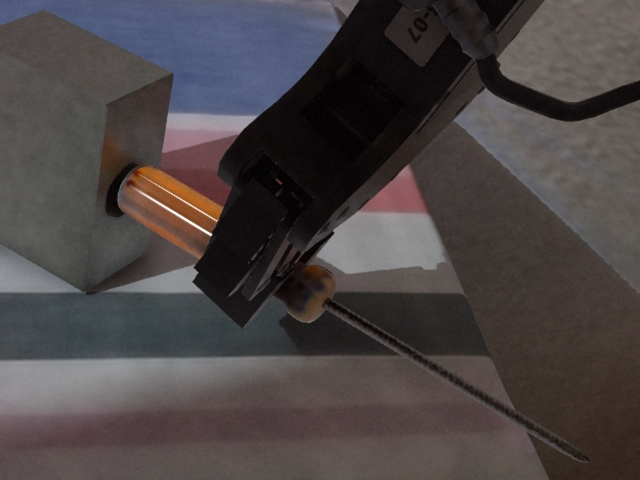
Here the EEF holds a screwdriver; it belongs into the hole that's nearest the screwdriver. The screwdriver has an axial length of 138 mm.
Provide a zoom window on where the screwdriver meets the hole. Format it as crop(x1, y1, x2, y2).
crop(80, 100, 230, 250)
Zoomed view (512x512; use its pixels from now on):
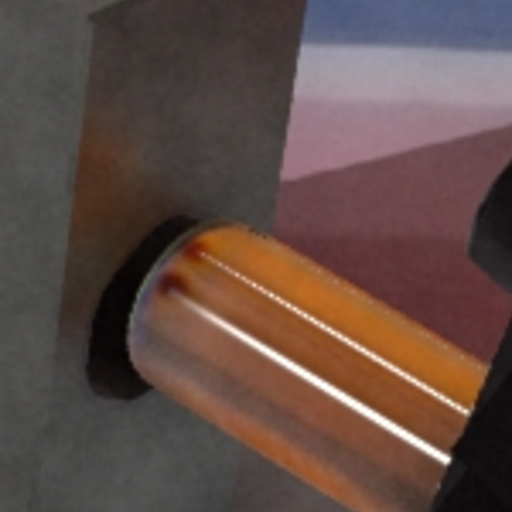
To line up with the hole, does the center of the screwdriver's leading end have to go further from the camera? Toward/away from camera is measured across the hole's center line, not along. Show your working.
Leading end at [166, 284], hole at [154, 309]
Gap along the axis ≈ 0.9 mm
Pushed straight in, it lands at [157, 279]
Its miss has a component of 11.1 px nearer to the camera
Scale that way ≈ 6.28 px/mm
Offset = 11.1 / 6.28 = 1.8 mm
Final answer: yes
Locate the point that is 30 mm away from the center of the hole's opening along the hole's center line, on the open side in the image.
[462, 475]
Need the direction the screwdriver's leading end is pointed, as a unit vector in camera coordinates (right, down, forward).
[-0.83, -0.49, 0.28]
